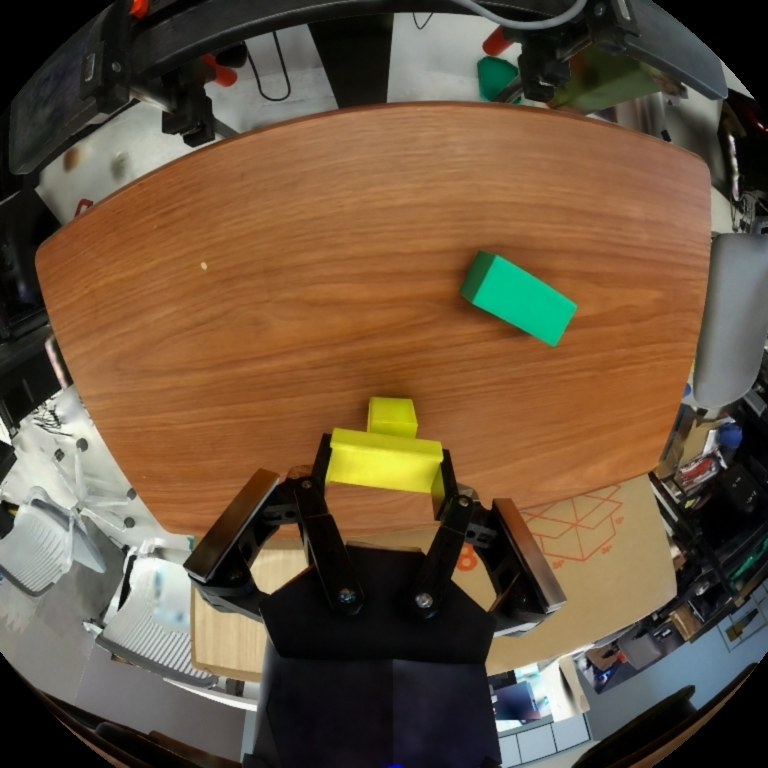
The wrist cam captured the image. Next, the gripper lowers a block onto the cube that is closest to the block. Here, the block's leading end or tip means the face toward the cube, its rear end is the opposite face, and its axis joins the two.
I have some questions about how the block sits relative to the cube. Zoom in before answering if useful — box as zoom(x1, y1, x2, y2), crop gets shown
zoom(290, 330, 480, 520)
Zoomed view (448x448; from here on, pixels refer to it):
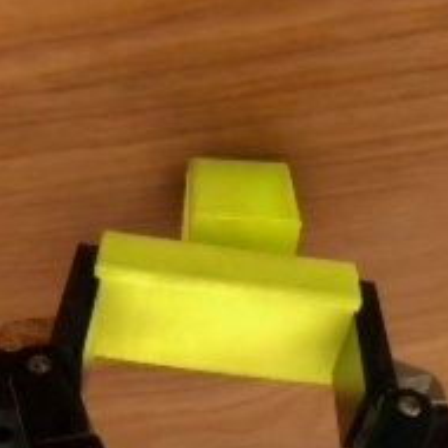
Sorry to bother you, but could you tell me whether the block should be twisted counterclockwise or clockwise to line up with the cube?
Counterclockwise
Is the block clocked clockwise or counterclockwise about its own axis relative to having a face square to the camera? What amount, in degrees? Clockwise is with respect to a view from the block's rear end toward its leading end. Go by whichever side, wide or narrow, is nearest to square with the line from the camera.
Clockwise, 7 degrees
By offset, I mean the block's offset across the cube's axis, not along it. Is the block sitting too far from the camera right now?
No
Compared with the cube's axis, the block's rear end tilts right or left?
Left
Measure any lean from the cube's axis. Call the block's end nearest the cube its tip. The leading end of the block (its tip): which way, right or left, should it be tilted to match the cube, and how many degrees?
Left, 4°
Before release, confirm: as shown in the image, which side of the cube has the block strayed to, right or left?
Left
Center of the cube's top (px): [240, 264]
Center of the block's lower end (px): [222, 290]
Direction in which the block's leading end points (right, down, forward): [0.03, -0.48, 0.88]
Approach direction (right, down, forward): [-0.03, -0.47, 0.88]
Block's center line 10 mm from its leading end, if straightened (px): [223, 318]
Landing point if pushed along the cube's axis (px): [220, 255]
